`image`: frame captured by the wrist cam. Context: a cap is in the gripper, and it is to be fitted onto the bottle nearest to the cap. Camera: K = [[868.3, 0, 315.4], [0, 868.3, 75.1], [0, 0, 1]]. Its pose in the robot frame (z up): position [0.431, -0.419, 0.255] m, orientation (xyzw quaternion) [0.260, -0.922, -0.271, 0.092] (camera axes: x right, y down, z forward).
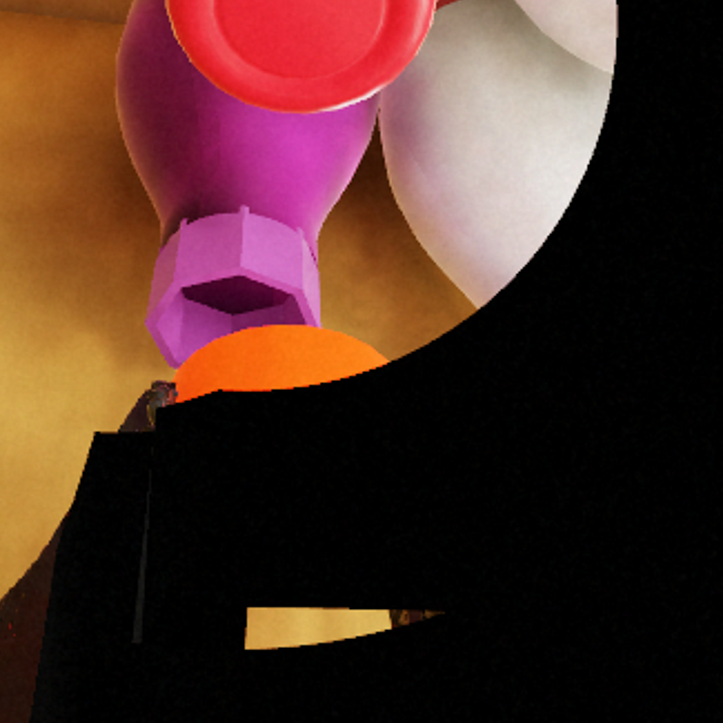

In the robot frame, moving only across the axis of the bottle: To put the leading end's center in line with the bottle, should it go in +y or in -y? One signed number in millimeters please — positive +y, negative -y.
5
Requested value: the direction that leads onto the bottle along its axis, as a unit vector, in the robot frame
[0.00, 0.00, -1.00]
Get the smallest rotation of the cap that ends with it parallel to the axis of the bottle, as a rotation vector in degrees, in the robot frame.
[1, 0, 0]
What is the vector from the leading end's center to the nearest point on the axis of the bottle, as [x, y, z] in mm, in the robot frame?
[5.6, 5.1, 0.0]
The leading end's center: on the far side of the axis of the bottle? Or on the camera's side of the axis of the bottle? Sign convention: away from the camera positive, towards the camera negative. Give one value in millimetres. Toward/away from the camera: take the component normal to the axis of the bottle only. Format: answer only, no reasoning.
-2
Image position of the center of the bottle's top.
(233, 329)
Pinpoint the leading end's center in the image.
(286, 403)
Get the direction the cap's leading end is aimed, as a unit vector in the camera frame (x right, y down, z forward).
[-0.02, -0.56, 0.83]
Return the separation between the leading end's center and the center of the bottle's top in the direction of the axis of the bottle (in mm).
13 mm
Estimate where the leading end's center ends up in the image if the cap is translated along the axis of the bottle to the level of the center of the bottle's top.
(286, 321)
